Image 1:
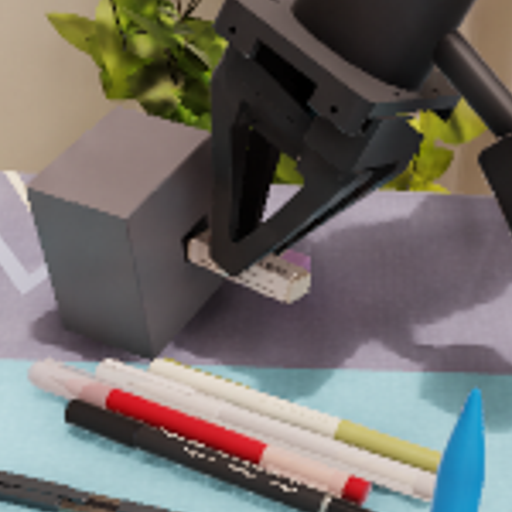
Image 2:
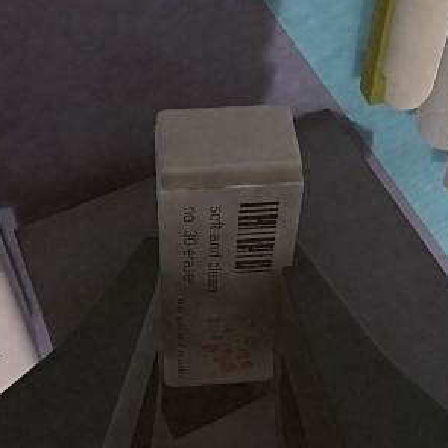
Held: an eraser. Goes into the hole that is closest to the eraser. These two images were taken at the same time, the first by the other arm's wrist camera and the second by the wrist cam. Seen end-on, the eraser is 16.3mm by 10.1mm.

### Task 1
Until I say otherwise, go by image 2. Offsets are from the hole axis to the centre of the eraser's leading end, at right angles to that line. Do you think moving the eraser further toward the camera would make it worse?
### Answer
No
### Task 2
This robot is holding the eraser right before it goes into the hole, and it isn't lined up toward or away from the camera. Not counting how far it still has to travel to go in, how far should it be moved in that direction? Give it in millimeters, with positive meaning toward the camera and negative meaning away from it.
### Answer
+1.6 mm
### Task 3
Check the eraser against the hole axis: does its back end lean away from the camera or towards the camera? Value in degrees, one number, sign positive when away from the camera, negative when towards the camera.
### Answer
+5
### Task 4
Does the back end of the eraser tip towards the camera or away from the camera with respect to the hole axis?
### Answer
away
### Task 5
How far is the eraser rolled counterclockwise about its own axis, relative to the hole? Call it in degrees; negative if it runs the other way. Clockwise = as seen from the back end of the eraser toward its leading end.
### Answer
-20
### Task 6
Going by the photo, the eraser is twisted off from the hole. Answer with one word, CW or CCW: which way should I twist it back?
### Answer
CCW
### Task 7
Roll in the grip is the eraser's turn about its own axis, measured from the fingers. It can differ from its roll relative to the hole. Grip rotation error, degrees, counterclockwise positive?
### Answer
+6°
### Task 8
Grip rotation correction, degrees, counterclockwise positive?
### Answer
-6°
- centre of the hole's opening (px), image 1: [195, 238]
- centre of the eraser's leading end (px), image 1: [198, 243]
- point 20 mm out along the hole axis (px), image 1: [236, 251]
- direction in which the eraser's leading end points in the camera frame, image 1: [-0.86, -0.42, 0.29]
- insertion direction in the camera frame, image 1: [-0.88, -0.34, 0.32]
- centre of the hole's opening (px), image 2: [215, 369]
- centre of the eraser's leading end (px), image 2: [216, 355]
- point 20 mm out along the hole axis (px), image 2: [216, 313]
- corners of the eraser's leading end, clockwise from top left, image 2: [164, 329], [263, 322], [271, 382], [166, 390]
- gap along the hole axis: 1.5 mm
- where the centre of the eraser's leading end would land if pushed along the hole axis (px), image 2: [216, 359]
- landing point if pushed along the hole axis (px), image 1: [195, 242]
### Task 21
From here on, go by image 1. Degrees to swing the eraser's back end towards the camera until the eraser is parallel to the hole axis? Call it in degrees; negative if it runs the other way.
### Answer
+1
